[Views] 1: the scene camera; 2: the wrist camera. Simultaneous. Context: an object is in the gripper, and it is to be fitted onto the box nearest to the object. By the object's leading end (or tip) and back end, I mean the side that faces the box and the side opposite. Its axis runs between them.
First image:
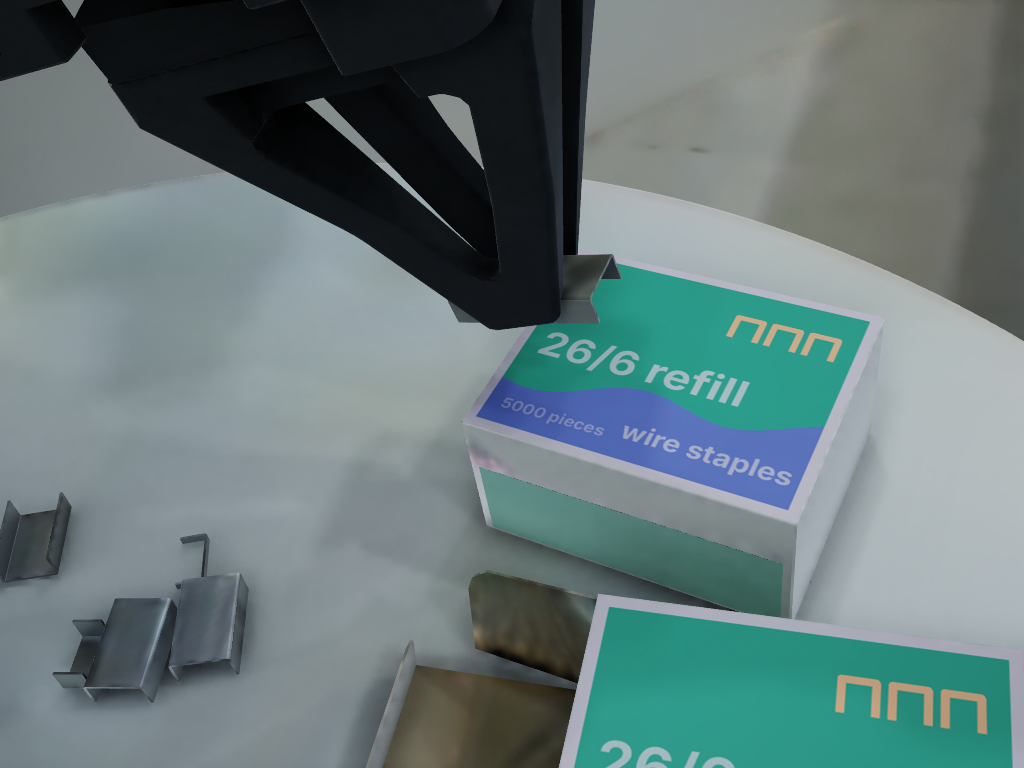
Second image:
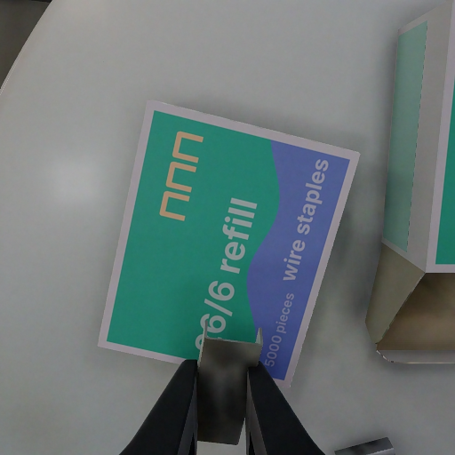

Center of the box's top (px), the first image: x=674, y=368
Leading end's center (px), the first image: x=538, y=300
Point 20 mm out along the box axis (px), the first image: x=670, y=291
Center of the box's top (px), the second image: x=223, y=254
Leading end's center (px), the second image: x=222, y=375
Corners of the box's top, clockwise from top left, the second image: x=146, y=97, x=362, y=152, x=290, y=390, x=95, y=347
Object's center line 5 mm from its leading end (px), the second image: x=222, y=392
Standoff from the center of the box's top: 16 mm
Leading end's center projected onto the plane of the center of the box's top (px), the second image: x=222, y=344
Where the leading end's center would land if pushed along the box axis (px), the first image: x=548, y=358
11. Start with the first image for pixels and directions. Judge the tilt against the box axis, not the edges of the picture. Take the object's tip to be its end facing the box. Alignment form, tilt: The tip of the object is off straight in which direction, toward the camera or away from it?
The tip is off straight by 4° toward the camera.
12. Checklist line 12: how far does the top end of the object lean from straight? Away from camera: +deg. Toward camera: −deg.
4°
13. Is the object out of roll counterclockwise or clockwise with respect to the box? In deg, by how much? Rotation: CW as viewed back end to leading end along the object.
Counterclockwise, 5°
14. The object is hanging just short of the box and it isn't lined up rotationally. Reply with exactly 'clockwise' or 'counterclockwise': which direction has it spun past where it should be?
counterclockwise
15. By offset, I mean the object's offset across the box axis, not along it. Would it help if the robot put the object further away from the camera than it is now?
No
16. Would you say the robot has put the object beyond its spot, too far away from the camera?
Yes
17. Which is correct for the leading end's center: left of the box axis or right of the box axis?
Left
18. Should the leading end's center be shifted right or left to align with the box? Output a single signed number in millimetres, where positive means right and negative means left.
24
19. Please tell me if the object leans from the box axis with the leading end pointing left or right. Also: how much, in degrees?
Right, 13°
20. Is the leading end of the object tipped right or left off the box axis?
Right
